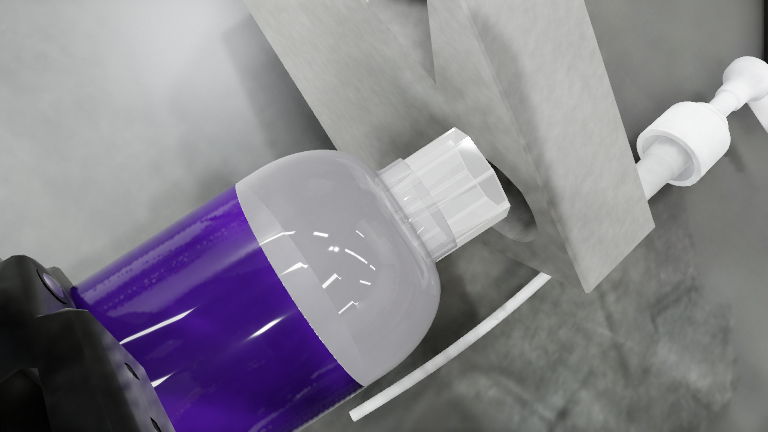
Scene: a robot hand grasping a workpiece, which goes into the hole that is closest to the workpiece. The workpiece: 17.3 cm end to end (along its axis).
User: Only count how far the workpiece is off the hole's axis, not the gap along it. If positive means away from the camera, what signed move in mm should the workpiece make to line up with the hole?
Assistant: +11.4 mm
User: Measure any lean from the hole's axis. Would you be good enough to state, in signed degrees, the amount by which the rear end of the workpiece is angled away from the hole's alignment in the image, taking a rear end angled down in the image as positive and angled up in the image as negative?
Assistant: -8°
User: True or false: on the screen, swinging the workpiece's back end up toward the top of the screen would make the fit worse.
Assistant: True
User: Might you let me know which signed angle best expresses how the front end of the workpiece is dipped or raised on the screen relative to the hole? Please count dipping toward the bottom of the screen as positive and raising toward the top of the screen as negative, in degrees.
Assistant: +8°
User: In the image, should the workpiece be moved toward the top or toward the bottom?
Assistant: Bottom
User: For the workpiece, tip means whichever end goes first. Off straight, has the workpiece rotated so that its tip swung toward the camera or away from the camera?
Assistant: Toward the camera
